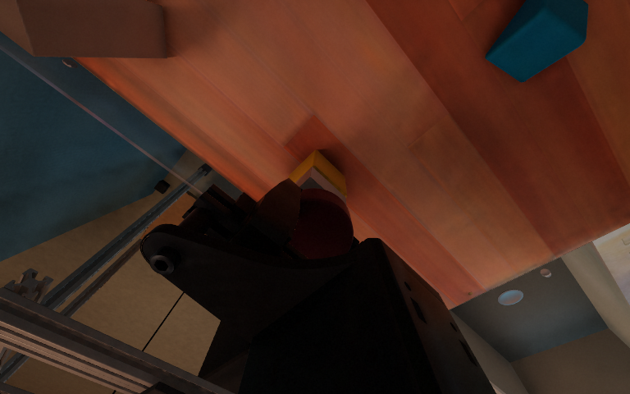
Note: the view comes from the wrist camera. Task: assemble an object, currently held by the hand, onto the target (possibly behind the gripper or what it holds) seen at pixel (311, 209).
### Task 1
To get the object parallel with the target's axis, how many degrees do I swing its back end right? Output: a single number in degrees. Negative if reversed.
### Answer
-5
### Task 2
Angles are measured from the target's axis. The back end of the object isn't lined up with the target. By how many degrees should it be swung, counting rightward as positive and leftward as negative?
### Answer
-5°
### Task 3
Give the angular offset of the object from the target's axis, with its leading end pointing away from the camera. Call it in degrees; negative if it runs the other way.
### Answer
9
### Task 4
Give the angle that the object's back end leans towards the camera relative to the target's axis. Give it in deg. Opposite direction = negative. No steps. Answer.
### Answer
9
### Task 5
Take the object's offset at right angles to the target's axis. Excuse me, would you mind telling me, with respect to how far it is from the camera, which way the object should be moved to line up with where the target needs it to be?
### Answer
Nearer the camera
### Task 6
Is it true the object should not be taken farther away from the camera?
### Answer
Yes
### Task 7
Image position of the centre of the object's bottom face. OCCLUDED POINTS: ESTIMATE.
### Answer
(312, 223)
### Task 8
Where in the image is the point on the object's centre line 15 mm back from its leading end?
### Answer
(314, 237)
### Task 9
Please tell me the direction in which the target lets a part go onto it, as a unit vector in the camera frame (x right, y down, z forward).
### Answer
[0.05, -0.49, 0.87]
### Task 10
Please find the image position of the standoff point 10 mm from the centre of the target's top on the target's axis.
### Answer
(310, 219)
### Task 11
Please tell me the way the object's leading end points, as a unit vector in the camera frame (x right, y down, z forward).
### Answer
[-0.05, -0.35, 0.93]
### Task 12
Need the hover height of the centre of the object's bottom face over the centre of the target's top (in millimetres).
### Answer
8.3 mm
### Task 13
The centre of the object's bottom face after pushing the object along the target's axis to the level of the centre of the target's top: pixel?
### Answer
(313, 214)
